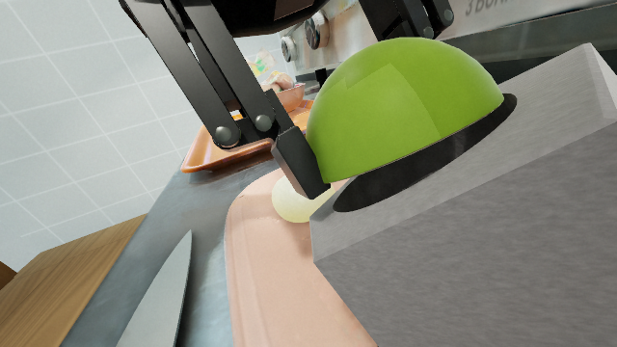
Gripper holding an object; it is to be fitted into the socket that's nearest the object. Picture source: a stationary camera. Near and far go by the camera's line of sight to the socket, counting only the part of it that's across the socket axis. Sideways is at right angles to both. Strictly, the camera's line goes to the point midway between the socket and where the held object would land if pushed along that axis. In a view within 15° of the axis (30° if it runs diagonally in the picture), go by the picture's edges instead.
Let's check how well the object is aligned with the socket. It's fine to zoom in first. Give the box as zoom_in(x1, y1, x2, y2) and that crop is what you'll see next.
zoom_in(280, 20, 600, 340)
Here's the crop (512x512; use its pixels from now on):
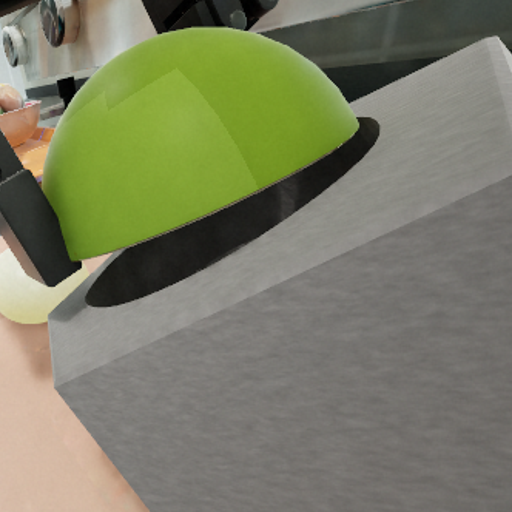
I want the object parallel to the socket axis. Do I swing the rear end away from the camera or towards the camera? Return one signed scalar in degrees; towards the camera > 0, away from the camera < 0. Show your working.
Leading end at [175, 199]
20 mm back along its center line: [131, 109]
If it were straight, that would be at [114, 122]
The difference has a component of 0.2 px towards the camera
At about 0.84 px/mm, that's 0.2 / 0.84 = 0.2 mm
Its rear end leans asin(0.2 / 20) = 1° that way, so its leading end points away from the camera
Answer: -1
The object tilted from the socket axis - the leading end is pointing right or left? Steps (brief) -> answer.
Leading end at [175, 199]
20 mm back along its center line: [131, 109]
If it were straight, that would be at [114, 122]
The difference has a component of 21.1 px right
At about 5.46 px/mm, that's 21.1 / 5.46 = 3.9 mm
Its rear end leans asin(3.9 / 20) = 11° that way, so its leading end points left
Answer: left
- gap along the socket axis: 5.9 mm
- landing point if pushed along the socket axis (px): [193, 222]
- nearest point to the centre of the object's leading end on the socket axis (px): [178, 197]
